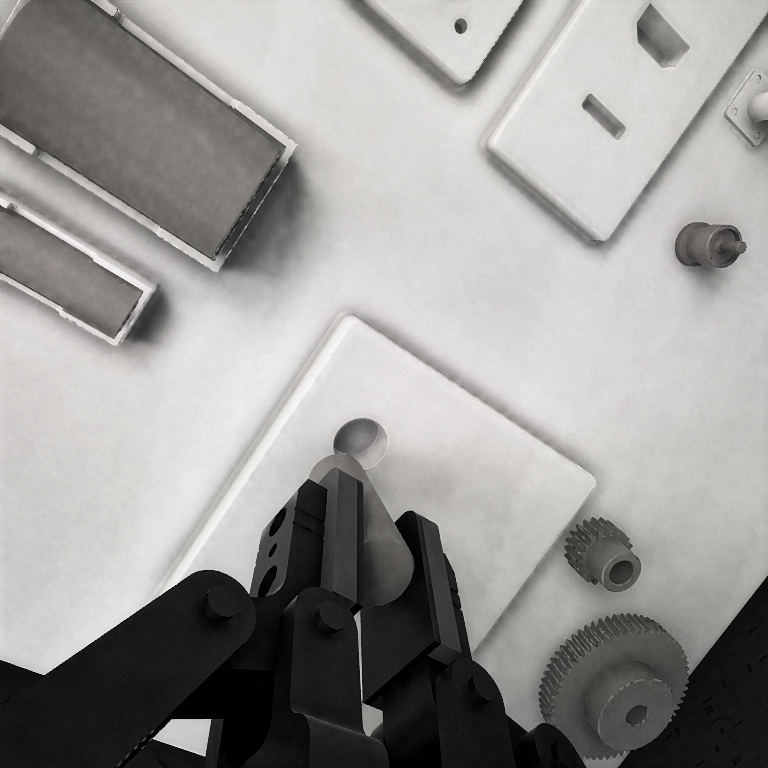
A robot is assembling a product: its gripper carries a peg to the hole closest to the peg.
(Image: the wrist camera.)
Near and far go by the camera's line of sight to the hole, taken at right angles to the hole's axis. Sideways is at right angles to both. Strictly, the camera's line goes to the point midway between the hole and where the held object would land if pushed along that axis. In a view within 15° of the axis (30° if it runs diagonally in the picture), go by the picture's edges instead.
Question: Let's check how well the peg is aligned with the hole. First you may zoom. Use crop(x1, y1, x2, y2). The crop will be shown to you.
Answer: crop(200, 410, 430, 640)
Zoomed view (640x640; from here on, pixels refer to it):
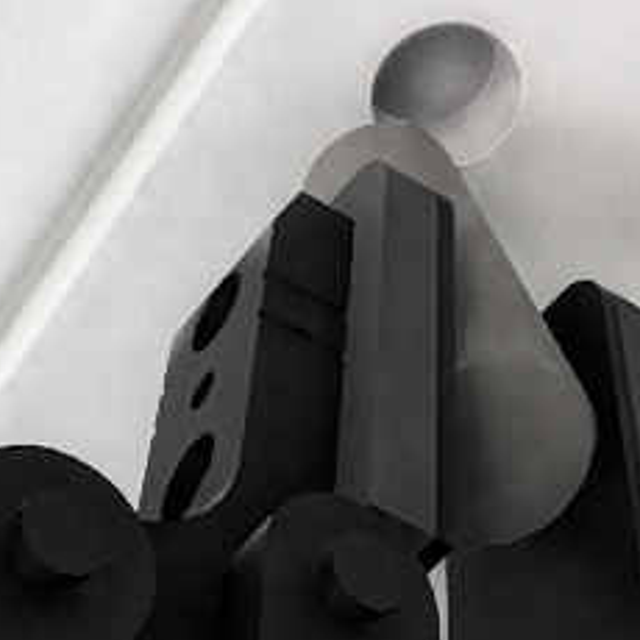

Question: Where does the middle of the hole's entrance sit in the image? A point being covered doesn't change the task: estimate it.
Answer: (447, 96)

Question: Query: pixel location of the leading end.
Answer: (380, 197)

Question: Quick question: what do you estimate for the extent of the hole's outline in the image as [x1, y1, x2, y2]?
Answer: [372, 24, 521, 167]

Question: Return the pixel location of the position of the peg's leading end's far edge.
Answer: (411, 262)

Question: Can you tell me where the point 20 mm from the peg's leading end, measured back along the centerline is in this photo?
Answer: (418, 283)

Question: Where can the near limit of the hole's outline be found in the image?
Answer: (418, 31)

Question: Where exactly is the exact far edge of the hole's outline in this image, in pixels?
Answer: (476, 159)

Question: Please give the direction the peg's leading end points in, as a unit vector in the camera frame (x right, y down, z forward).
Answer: [-0.24, -0.23, 0.94]

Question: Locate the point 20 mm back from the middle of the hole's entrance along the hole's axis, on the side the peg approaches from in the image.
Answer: (487, 167)

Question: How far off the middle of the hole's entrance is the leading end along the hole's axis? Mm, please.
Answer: 17 mm

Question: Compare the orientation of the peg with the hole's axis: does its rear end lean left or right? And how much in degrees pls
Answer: right, 1°

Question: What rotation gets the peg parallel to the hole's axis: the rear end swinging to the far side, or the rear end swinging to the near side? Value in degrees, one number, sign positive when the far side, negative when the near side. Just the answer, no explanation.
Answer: 1

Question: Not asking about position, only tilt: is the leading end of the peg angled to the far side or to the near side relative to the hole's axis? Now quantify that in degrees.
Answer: far side, 1°
